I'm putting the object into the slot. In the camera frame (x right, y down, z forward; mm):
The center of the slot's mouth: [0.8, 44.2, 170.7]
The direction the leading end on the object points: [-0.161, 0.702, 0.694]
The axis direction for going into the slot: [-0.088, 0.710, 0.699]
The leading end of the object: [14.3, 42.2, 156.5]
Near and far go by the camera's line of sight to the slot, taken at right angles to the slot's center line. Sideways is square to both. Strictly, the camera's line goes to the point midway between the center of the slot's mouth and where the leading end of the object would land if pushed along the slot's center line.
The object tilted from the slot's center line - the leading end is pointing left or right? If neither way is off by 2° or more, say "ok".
left

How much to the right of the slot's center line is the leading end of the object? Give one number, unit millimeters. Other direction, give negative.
+14

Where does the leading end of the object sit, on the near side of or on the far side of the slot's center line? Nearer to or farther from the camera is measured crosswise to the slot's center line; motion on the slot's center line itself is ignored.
near side
